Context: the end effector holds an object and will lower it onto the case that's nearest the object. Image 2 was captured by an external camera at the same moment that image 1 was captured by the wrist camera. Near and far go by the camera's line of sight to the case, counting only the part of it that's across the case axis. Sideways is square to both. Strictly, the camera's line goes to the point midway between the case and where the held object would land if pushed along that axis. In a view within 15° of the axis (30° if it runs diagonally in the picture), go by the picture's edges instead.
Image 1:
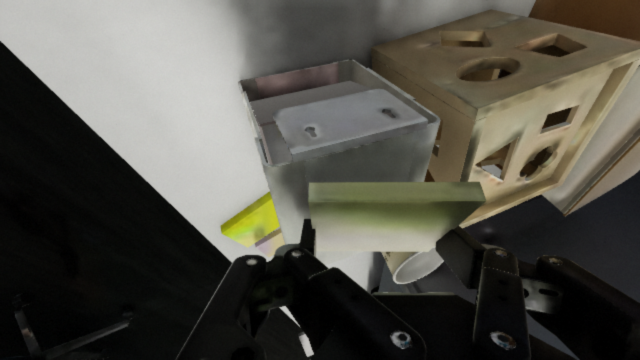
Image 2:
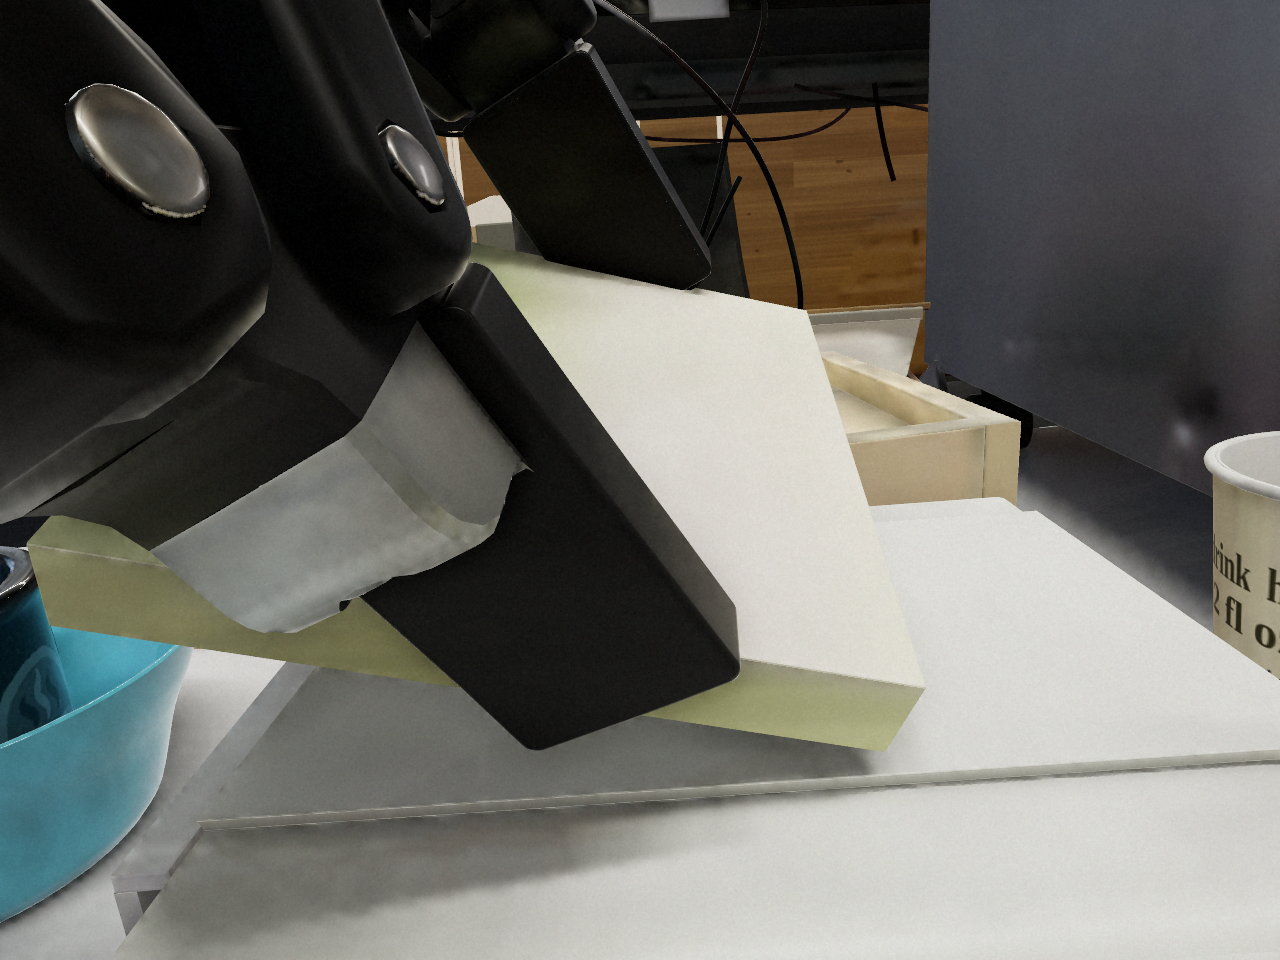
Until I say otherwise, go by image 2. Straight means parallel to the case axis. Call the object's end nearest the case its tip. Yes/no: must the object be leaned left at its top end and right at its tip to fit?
yes
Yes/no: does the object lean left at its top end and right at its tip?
no
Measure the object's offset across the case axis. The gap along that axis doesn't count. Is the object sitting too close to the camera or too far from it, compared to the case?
Too close
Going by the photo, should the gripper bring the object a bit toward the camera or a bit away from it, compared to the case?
A bit away from the camera, 3.6 mm.
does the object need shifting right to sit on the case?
yes
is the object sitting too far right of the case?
no
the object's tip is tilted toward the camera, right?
no
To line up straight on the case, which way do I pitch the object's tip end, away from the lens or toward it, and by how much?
Toward the lens, 22°
